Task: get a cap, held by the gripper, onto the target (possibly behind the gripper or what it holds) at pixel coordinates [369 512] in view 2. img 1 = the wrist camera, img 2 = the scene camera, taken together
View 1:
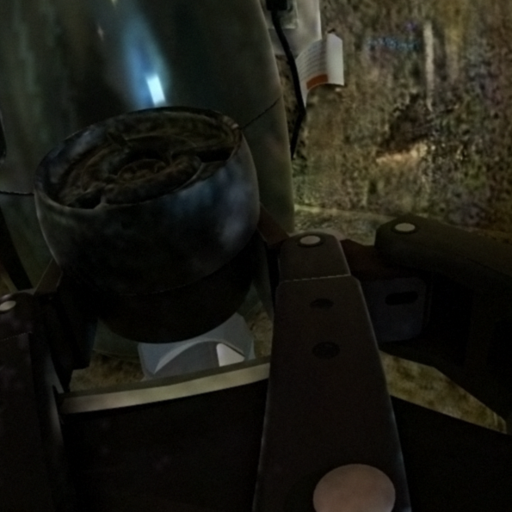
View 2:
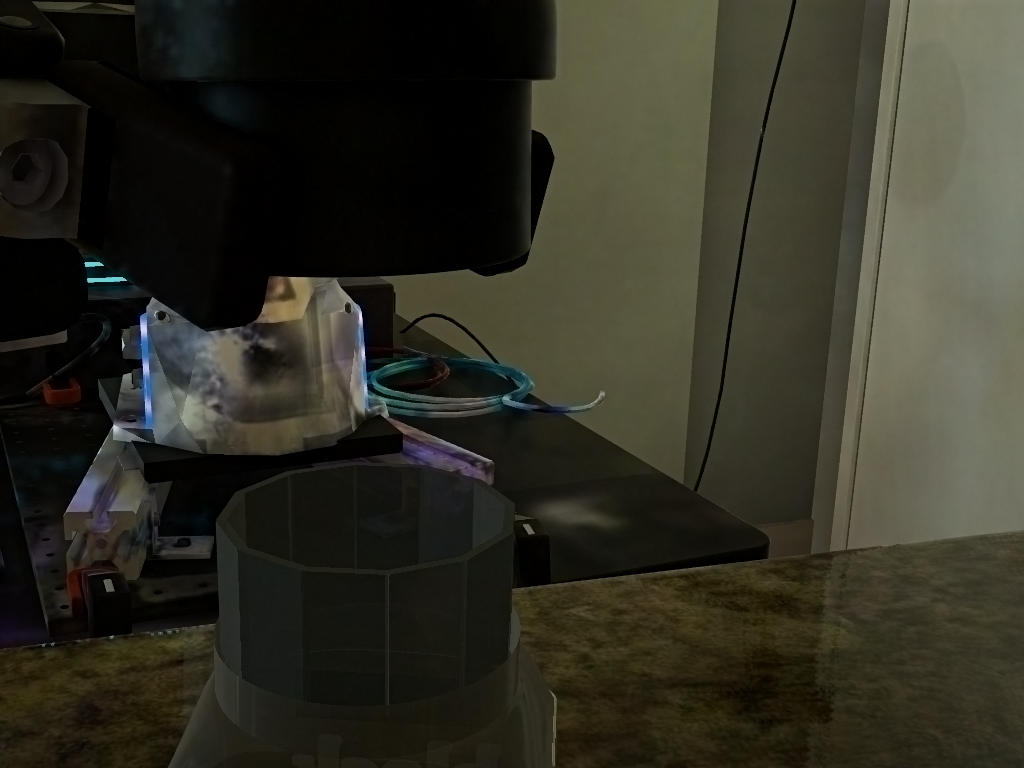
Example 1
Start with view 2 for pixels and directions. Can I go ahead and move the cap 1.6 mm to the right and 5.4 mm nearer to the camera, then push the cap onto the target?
Not yet. Tilt the cap's top 3 degrees nearer to the camera, pivoting on its leading end. Then make that move, and push it straight on.
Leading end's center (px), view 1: (170, 279)
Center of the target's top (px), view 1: (194, 342)
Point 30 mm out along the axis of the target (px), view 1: (180, 279)
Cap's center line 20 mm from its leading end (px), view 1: (156, 224)
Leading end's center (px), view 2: (356, 252)
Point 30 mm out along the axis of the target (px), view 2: (368, 298)
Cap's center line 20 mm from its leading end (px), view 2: (351, 99)
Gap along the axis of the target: 35.1 mm
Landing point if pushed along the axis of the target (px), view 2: (357, 497)
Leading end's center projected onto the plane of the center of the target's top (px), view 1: (189, 355)
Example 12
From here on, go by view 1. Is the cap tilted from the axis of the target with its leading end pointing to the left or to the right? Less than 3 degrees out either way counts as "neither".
neither
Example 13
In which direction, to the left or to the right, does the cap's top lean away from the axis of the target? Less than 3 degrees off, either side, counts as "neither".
neither
